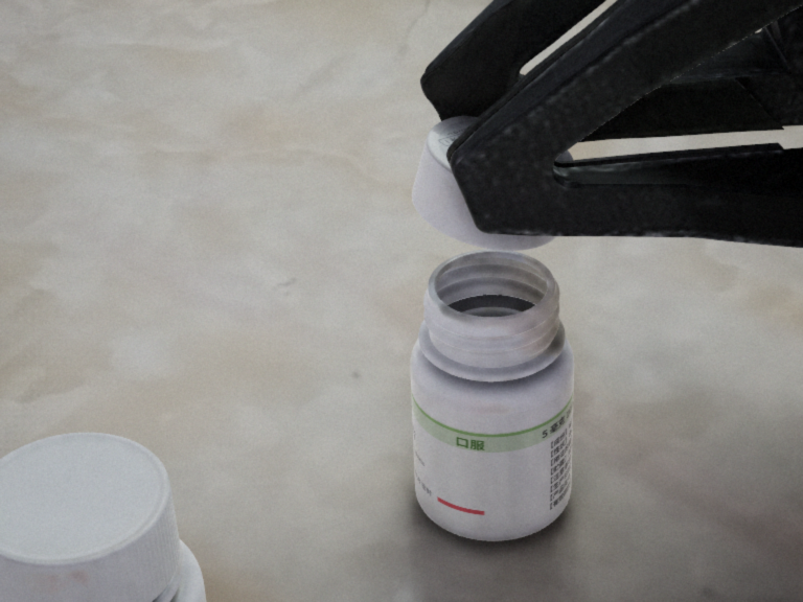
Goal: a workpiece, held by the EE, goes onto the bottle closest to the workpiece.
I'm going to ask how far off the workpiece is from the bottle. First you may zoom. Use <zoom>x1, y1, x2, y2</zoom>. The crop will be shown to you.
<zoom>360, 100, 620, 360</zoom>
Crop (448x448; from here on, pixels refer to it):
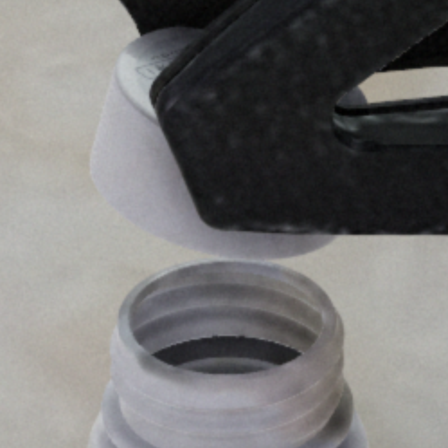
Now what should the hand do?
Swing the workpiece's rear end 12° left and 2° toward the camera, pivoting on its bottom. Shift the workpiece 2.4 mm toward the camera. Then push it straight on.
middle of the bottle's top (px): [227, 315]
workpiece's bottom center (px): [220, 188]
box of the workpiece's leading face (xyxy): [89, 119, 350, 261]
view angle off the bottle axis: 55°
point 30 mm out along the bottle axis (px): [225, 53]
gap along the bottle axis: 13.5 mm
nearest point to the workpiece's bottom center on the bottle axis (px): [226, 201]
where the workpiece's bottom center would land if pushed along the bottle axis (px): [221, 301]
